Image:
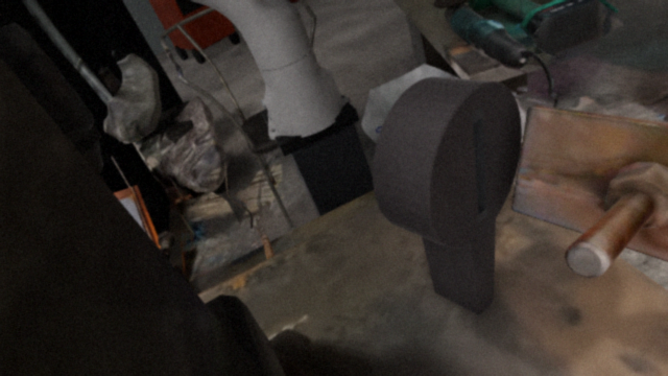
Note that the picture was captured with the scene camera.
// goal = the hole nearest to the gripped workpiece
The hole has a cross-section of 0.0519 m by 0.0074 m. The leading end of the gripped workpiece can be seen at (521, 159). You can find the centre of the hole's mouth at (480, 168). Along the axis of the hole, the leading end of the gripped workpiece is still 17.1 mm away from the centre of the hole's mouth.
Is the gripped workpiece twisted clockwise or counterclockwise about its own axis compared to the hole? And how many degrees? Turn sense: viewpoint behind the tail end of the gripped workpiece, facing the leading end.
13° clockwise
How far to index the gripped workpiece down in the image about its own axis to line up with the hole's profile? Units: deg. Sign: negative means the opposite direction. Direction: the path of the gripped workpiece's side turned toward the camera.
13
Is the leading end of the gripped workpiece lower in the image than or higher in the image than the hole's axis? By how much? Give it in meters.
0.0084 m higher
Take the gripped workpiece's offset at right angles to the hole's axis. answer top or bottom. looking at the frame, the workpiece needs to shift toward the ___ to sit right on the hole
bottom
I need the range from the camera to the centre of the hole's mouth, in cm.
21.5 cm
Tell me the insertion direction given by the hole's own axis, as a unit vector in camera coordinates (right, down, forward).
[-0.66, -0.25, 0.71]
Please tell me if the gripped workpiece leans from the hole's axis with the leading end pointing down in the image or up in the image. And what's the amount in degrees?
1° up
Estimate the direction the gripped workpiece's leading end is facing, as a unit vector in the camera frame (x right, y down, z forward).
[-0.67, -0.28, 0.69]
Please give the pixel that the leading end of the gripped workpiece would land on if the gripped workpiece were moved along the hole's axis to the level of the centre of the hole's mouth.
(487, 152)
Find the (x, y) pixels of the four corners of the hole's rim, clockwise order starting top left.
(473, 123), (482, 117), (486, 207), (478, 215)
